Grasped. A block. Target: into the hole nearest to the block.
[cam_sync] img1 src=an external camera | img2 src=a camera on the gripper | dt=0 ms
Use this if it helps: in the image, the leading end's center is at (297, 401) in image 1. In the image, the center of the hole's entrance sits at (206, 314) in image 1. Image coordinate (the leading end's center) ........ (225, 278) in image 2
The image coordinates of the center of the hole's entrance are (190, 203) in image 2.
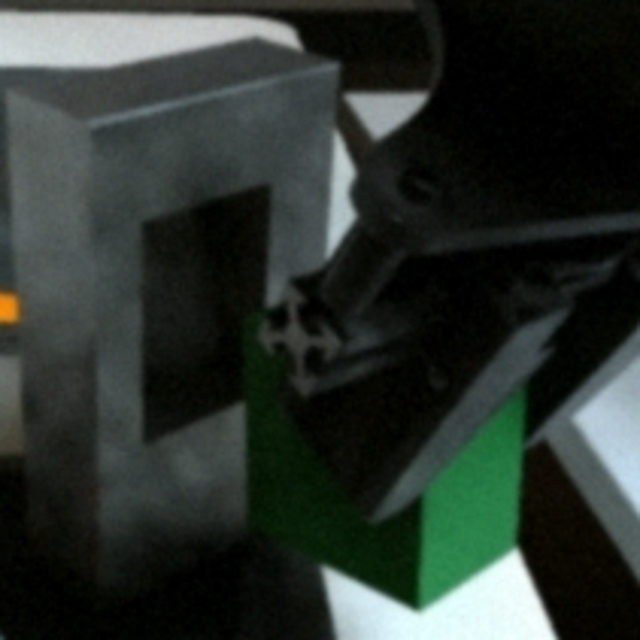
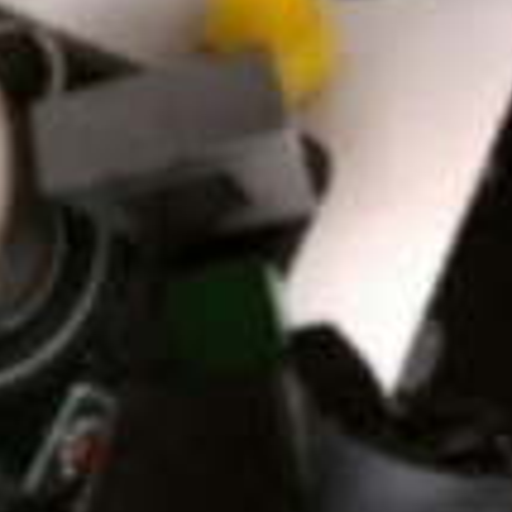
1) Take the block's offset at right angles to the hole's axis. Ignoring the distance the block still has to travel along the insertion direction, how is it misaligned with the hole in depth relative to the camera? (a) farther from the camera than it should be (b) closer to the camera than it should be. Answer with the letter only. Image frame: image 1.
a

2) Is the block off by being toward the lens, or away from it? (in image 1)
Away from the lens, 9.0 mm.

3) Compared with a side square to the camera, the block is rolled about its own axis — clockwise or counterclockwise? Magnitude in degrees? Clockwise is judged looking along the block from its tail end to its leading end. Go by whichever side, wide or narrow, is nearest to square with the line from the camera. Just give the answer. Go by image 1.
Counterclockwise, 33.5°

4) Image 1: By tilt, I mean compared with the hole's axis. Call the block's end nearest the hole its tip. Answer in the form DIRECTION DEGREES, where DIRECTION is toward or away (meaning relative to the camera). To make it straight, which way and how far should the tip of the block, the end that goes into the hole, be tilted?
toward 2.2

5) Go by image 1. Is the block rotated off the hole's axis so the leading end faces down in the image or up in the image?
Down

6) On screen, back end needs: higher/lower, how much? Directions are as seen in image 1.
Lower, 4.6°

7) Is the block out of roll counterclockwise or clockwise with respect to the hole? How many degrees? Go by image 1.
Clockwise, 0.9°

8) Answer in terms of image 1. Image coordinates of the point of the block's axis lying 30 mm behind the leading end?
(435, 457)

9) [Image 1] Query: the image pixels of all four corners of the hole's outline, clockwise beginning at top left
(141, 221), (271, 182), (262, 393), (142, 445)

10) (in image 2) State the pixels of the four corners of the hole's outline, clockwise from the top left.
(112, 200), (230, 170), (255, 204), (158, 229)

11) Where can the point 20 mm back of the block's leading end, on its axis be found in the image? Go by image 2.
(242, 355)

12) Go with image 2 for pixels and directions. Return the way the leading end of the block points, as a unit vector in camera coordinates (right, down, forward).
[-0.20, -0.87, 0.45]

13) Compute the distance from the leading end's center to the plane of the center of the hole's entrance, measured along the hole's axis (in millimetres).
19.6 mm

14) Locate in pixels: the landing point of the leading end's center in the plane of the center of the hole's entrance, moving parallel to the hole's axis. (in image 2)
(210, 207)

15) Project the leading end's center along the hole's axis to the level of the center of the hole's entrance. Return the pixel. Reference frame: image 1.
(220, 359)

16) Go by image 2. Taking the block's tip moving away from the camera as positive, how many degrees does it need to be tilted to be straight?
-5.2°
